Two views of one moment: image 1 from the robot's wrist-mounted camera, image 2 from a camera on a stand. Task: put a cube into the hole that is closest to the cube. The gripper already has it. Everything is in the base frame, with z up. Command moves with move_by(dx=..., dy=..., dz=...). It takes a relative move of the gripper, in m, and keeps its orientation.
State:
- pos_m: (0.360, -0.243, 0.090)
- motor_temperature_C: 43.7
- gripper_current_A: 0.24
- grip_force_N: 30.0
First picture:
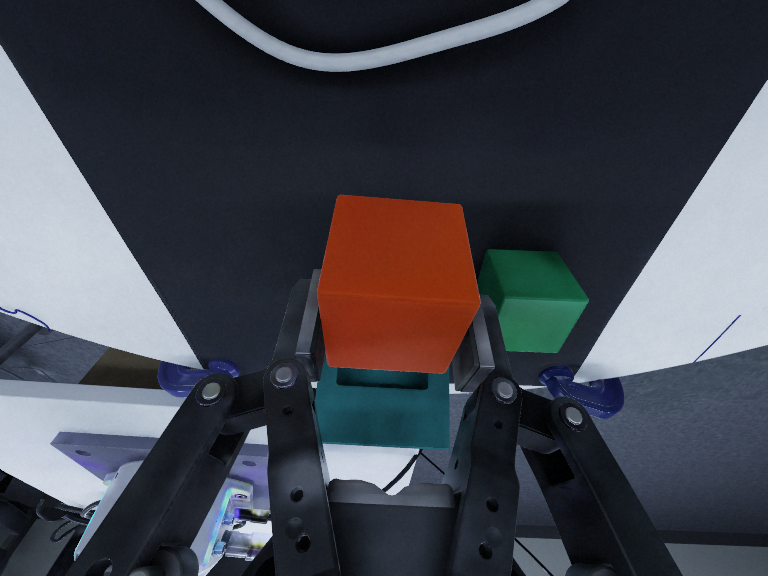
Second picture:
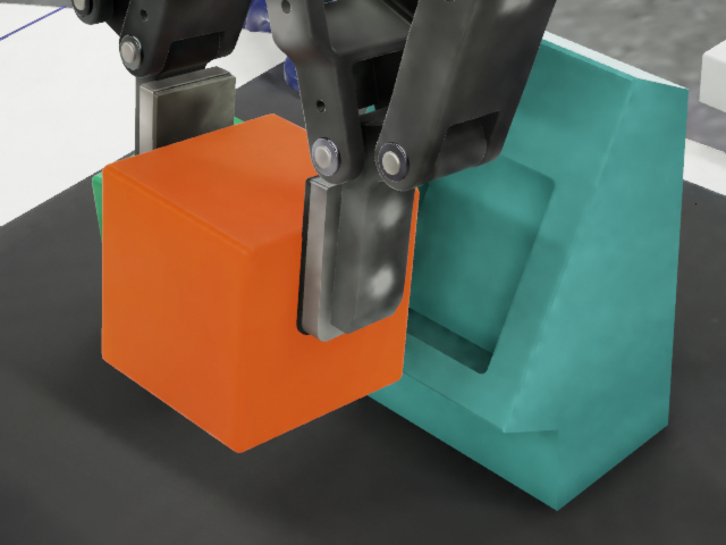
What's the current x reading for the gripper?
0.360

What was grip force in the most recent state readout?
30.0 N

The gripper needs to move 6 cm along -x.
move_by(dx=-0.060, dy=0.000, dz=0.000)
